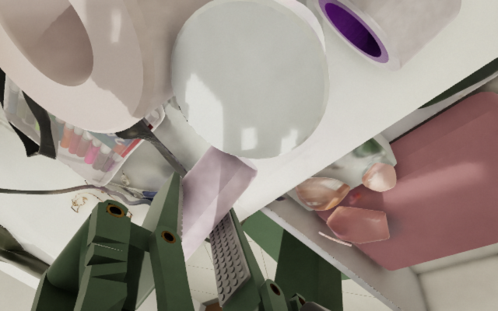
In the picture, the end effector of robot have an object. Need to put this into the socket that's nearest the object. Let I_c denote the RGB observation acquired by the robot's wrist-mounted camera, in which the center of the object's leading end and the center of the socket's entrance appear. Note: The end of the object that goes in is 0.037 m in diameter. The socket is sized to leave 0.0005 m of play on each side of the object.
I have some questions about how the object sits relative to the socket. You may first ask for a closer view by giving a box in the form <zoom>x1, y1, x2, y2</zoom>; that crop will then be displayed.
<zoom>170, 0, 460, 290</zoom>
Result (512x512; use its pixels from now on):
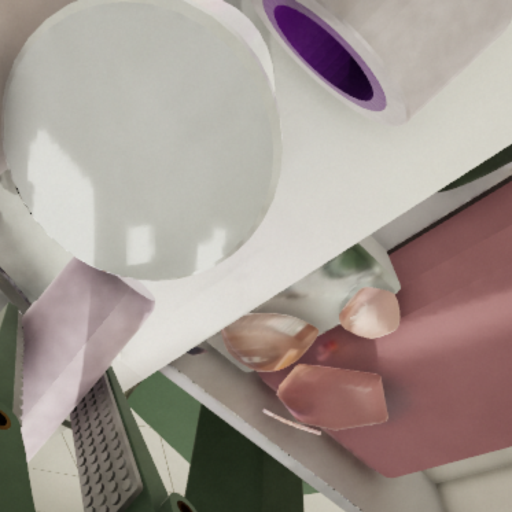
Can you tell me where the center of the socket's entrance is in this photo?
(321, 55)
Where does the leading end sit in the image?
(122, 272)
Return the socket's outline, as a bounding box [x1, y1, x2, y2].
[273, 4, 373, 100]
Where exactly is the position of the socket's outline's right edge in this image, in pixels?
(369, 100)
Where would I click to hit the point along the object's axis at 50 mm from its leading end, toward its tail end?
(42, 370)
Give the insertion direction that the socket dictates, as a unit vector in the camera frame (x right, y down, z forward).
[0.63, -0.68, -0.37]
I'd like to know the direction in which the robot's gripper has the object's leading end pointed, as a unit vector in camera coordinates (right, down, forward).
[0.64, -0.76, -0.10]
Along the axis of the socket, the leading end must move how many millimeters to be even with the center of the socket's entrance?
93.7 mm
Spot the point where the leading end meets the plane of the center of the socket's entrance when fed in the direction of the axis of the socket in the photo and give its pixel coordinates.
(320, 56)
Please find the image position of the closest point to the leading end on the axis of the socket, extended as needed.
(121, 274)
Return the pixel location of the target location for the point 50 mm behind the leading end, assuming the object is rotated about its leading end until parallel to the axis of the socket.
(50, 352)
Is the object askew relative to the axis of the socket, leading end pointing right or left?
Left
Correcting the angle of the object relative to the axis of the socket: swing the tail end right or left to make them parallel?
Left
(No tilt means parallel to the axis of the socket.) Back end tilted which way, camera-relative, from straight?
Toward the camera.
